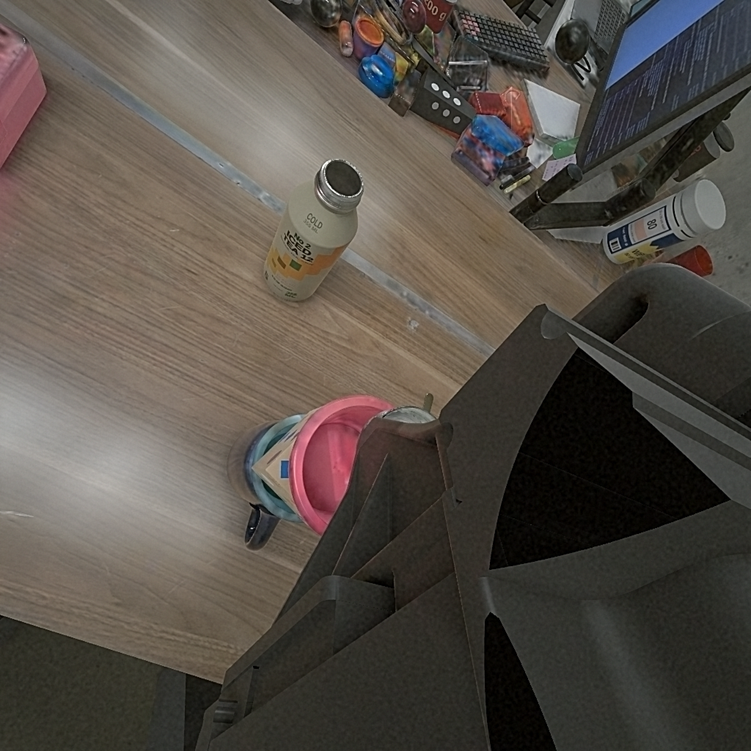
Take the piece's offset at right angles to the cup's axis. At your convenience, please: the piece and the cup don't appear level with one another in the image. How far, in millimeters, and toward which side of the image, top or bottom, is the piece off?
Toward the top, 6.8 mm

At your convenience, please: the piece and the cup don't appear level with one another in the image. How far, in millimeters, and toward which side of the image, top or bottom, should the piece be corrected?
Toward the bottom, 6.8 mm

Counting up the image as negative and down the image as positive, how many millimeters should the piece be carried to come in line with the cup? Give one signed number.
+6.8 mm

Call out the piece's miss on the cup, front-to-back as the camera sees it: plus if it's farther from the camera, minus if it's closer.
+3.1 mm
